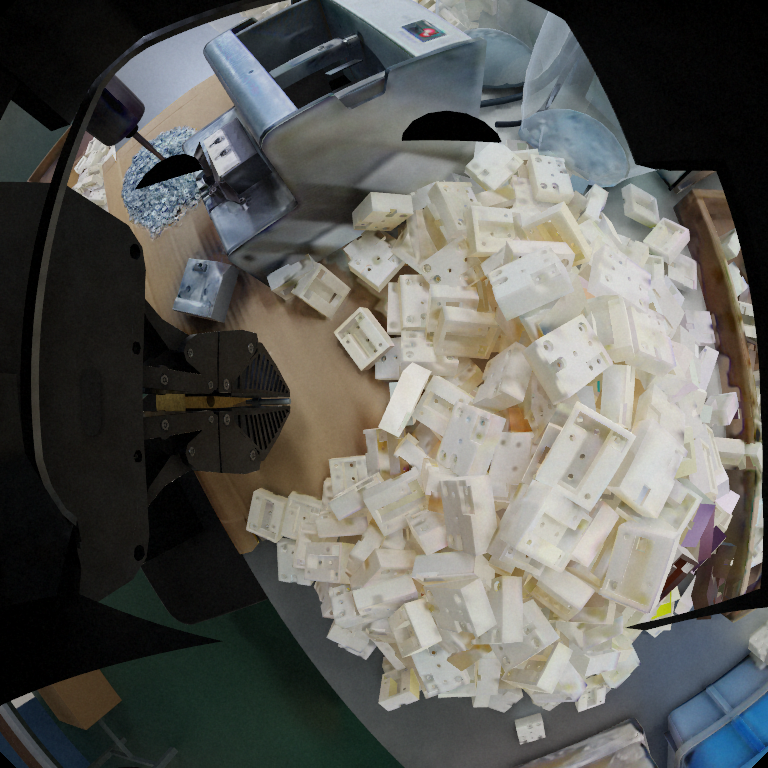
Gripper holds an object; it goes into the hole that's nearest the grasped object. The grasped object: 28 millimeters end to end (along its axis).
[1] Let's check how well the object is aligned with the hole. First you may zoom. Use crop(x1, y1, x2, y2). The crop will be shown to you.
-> crop(190, 330, 310, 450)
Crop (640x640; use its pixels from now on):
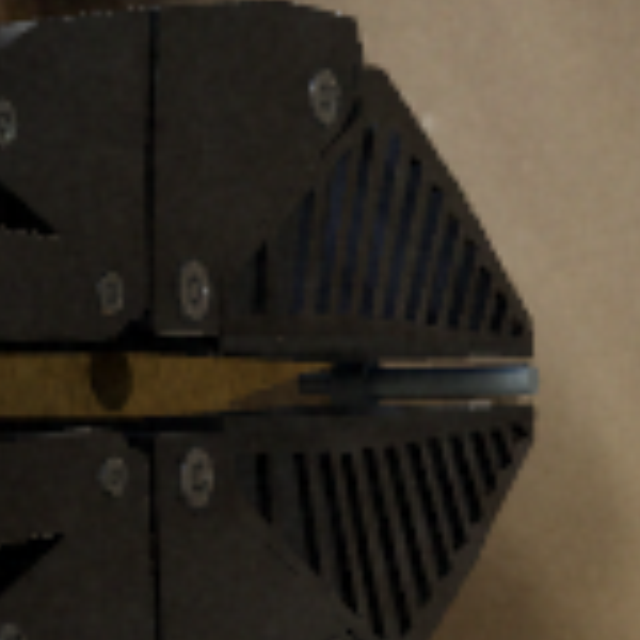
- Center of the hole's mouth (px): (110, 374)
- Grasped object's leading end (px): (302, 383)
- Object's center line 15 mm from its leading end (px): (422, 383)
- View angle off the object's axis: 60.9 degrees
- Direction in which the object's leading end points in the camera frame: [-0.99, 0.02, 0.13]
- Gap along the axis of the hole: 27.3 mm
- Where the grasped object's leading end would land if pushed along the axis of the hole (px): (106, 409)
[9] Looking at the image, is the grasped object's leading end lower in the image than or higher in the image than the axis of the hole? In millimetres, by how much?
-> 3.9 mm lower
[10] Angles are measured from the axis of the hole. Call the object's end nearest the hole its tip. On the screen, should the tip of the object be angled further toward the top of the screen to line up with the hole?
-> No
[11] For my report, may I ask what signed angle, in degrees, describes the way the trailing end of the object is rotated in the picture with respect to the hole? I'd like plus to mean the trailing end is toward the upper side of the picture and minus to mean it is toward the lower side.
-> -6.2°
